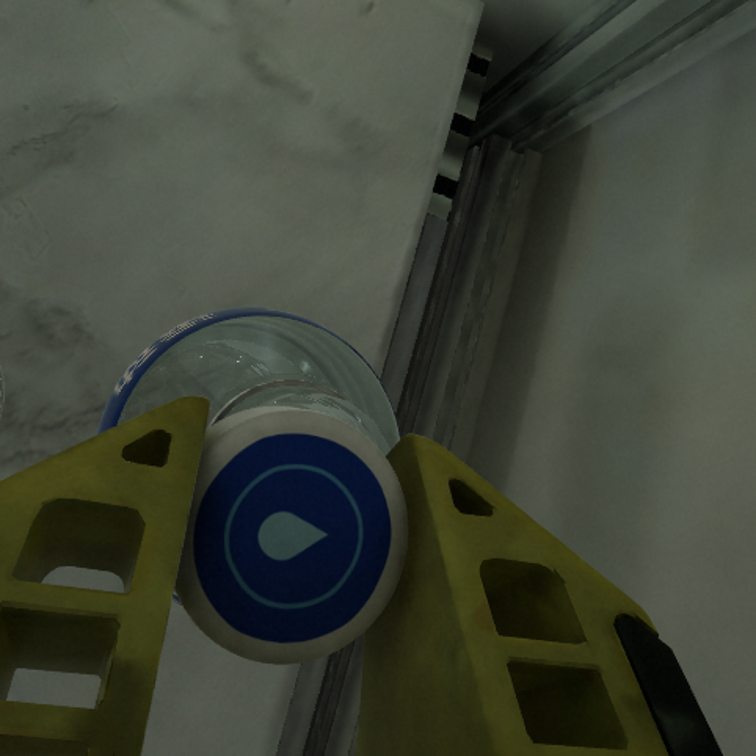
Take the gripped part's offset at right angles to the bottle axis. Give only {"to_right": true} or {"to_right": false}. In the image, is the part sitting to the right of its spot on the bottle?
{"to_right": false}
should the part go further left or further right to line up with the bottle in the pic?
further right
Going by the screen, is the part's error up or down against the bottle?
The error is down on the screen.
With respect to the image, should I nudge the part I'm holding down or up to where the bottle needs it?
up
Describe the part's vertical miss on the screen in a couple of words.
Too far down
